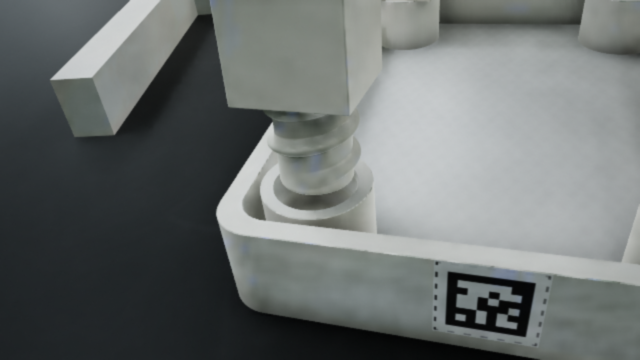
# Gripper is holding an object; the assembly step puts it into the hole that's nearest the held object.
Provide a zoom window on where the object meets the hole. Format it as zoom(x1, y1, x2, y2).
zoom(210, 0, 520, 310)
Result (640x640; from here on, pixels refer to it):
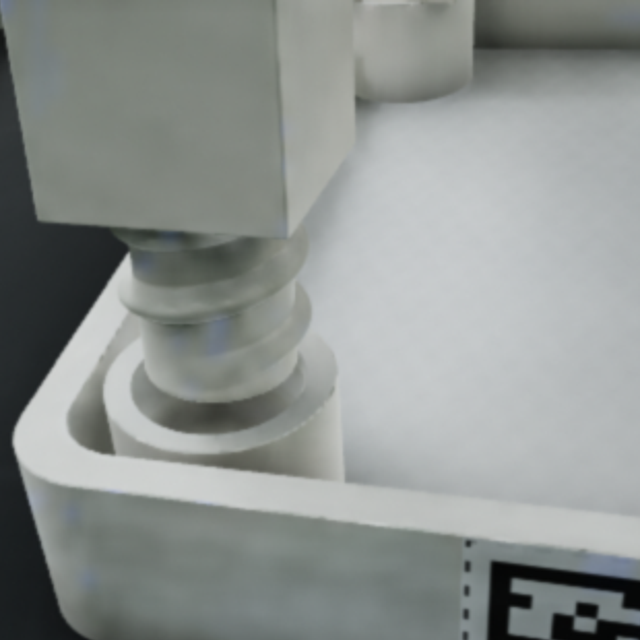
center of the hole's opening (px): (217, 376)
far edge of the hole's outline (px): (211, 327)
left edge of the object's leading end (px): (145, 373)
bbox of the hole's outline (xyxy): [130, 326, 304, 432]
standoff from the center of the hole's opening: 6 mm
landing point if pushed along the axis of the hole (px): (226, 401)
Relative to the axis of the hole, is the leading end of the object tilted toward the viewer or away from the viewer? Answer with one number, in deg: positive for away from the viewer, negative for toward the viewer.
-6
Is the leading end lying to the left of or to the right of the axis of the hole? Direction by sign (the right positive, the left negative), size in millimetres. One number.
+1
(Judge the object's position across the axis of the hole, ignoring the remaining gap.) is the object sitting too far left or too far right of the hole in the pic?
too far right
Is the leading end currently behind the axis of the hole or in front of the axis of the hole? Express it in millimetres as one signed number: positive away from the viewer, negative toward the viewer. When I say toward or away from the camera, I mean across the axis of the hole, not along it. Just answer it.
-6
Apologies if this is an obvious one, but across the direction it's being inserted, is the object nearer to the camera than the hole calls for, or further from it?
nearer
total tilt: 6 deg
